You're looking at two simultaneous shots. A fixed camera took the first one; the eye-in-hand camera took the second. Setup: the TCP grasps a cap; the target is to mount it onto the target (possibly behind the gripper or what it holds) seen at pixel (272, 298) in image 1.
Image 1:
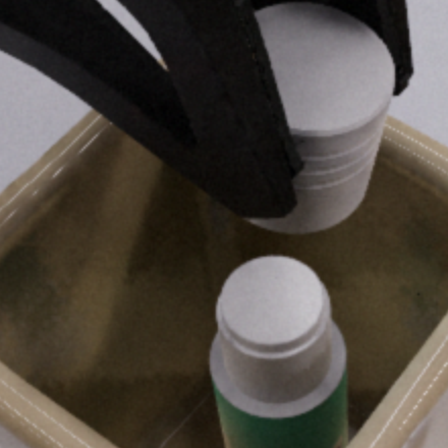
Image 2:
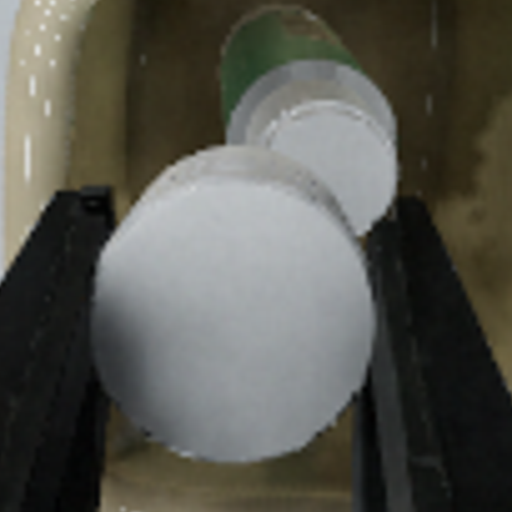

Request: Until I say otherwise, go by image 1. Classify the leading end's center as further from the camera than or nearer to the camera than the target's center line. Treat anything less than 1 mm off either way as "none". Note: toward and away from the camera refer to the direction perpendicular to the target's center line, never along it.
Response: further
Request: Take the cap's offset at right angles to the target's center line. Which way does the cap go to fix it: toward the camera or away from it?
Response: Toward the camera, 11 mm.
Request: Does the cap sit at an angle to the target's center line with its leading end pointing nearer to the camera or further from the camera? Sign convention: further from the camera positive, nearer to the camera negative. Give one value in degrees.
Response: 2
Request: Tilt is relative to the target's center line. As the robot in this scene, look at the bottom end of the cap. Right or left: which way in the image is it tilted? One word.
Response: left
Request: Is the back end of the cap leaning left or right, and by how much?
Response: Right, 8°
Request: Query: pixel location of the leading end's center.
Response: (290, 168)
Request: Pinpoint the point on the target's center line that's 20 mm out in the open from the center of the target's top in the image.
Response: (265, 228)
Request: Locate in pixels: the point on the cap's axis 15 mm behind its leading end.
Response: (300, 109)
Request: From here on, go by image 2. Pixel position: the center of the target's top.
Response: (327, 180)
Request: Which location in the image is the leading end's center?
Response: (239, 259)
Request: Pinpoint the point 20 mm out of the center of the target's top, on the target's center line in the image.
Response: (347, 230)
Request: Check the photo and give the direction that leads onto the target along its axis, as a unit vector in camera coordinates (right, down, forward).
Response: [-0.07, -0.20, 0.98]
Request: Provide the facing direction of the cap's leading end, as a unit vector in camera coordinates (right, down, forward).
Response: [-0.02, -0.07, 1.00]
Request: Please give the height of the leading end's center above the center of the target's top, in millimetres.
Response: 20 mm
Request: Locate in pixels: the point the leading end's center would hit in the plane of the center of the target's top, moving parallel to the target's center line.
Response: (234, 204)
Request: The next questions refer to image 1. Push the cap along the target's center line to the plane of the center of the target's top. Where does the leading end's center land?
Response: (295, 241)
